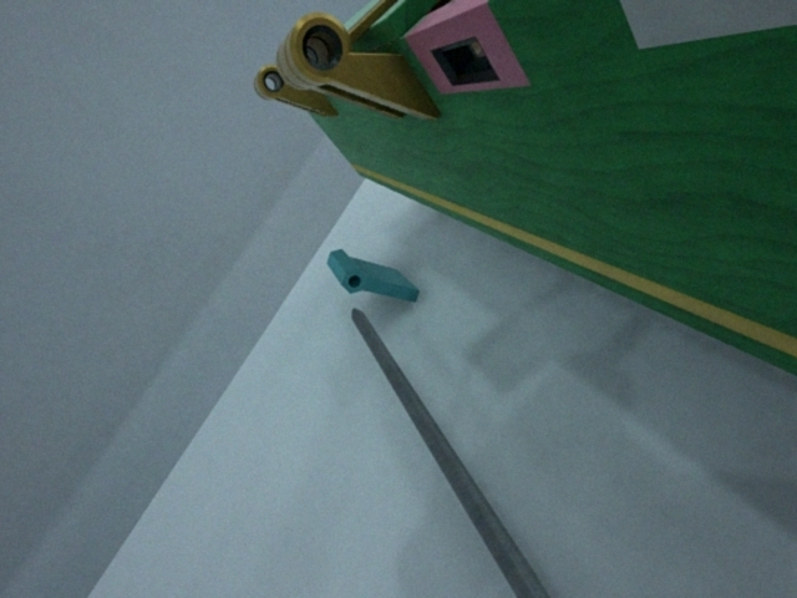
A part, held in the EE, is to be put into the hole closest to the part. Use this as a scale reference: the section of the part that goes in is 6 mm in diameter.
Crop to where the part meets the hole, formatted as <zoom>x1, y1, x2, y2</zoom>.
<zoom>270, 230, 400, 360</zoom>
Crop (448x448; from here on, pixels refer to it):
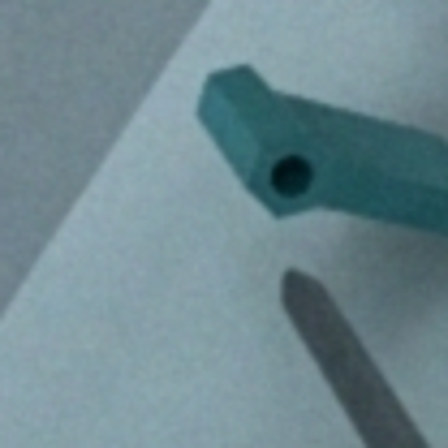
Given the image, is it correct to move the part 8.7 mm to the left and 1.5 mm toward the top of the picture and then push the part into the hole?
No. That move goes the wrong way. Swing the part's tail end 2.8° toward the top of the picture, pivoting on its leading end. Shift the part 8.7 mm to the right and 1.5 mm toward the top of the picture. Then guide it straight in.
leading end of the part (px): (290, 276)
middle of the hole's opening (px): (292, 176)
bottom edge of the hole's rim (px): (292, 197)
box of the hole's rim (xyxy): [270, 155, 313, 197]
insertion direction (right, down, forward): [-0.32, -0.35, 0.88]
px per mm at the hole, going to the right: 6.5
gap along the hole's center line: 33.9 mm
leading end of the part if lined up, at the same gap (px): (353, 257)
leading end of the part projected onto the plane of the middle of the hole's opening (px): (235, 191)
